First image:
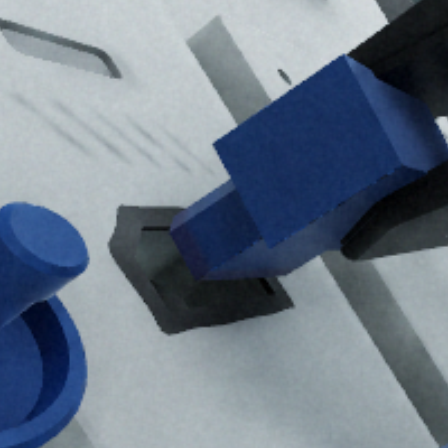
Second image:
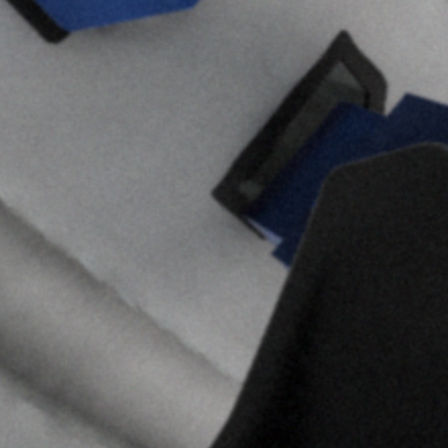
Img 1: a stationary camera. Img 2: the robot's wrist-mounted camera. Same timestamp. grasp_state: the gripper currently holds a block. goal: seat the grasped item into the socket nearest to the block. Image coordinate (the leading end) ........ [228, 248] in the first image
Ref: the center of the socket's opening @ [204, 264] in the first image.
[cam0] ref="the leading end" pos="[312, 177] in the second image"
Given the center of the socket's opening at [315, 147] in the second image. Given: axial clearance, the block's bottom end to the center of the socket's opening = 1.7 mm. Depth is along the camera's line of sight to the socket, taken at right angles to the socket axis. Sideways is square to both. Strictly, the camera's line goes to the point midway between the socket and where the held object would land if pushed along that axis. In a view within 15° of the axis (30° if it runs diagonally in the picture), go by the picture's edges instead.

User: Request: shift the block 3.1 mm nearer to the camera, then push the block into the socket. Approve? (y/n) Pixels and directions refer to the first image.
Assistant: No. Tilt the block's rear end 3 deg toward the top of the picture, pivoting on its leading end. Then make that move, and slide it straight in.
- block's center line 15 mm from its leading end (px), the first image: [331, 183]
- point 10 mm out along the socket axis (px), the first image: [270, 216]
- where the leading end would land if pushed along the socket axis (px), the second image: [302, 173]
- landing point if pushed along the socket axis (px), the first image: [218, 256]

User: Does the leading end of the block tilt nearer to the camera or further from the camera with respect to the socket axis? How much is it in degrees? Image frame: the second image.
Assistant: further, 3 deg

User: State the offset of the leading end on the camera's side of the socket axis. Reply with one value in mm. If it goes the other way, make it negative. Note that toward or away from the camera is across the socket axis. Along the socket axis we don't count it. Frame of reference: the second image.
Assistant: 0.0
